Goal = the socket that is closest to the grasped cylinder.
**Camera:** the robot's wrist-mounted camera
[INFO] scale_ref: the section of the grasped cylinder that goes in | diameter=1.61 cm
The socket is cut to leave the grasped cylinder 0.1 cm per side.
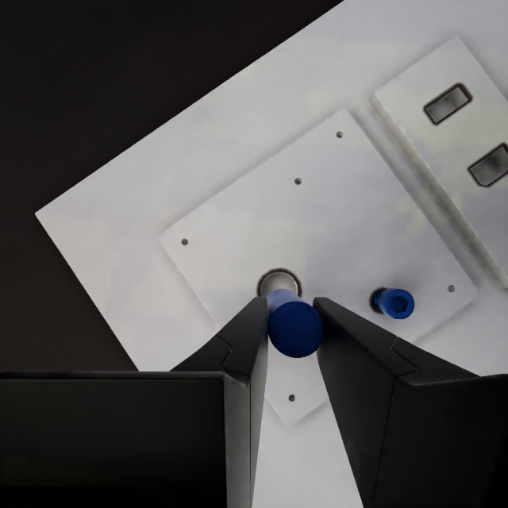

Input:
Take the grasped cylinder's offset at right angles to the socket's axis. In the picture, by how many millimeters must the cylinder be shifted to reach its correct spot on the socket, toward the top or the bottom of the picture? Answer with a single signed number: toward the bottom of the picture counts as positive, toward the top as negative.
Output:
-6 mm
